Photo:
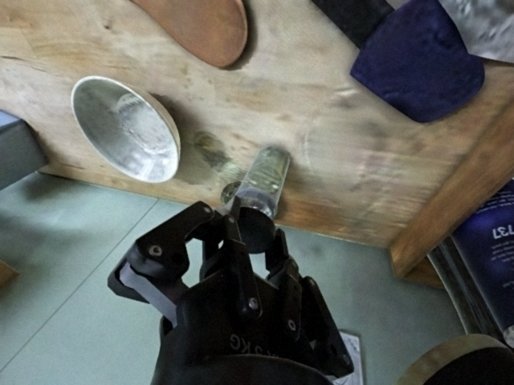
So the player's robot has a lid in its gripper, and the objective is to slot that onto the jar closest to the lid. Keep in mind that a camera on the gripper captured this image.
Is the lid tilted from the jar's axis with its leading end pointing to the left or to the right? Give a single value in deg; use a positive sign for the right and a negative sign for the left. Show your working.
Leading end at (249, 226)
10 mm back along its center line: (246, 235)
If it were straight, that would be at (245, 235)
The difference has a component of 0.3 px to the right
At about 1.11 px/mm, that's 0.3 / 1.11 = 0.3 mm
Its rear end leans asin(0.3 / 10) = 2° that way, so its leading end points to the left
Final answer: -2
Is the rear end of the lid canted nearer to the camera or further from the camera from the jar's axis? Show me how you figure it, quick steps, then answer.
Leading end at (249, 226)
10 mm back along its center line: (246, 235)
If it were straight, that would be at (245, 235)
The difference has a component of 0.4 px nearer to the camera
At about 0.62 px/mm, that's 0.4 / 0.62 = 0.6 mm
Its rear end leans asin(0.6 / 10) = 3° that way, so its leading end points further from the camera
Final answer: Nearer
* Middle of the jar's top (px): (251, 212)
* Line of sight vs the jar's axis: 50°
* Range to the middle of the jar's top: 20.7 cm
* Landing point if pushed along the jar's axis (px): (254, 210)
